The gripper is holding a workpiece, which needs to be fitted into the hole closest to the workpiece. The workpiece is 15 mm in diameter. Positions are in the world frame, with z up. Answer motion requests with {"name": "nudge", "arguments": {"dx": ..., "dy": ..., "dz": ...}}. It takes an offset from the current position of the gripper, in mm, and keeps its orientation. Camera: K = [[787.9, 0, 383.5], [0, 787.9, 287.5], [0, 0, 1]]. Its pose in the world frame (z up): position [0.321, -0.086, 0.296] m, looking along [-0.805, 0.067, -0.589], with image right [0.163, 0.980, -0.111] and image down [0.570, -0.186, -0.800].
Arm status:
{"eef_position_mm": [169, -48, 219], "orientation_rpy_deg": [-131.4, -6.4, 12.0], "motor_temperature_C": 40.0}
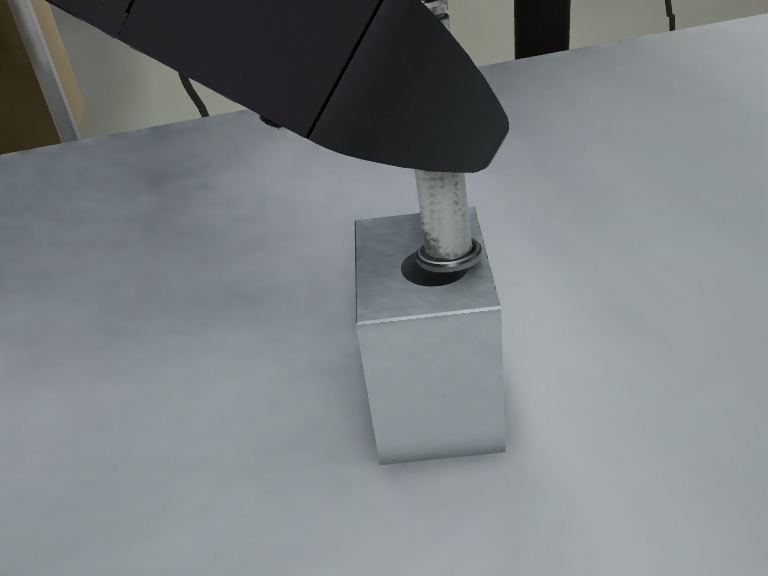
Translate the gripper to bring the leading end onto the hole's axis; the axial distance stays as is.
{"name": "nudge", "arguments": {"dx": 0, "dy": -3, "dz": 0}}
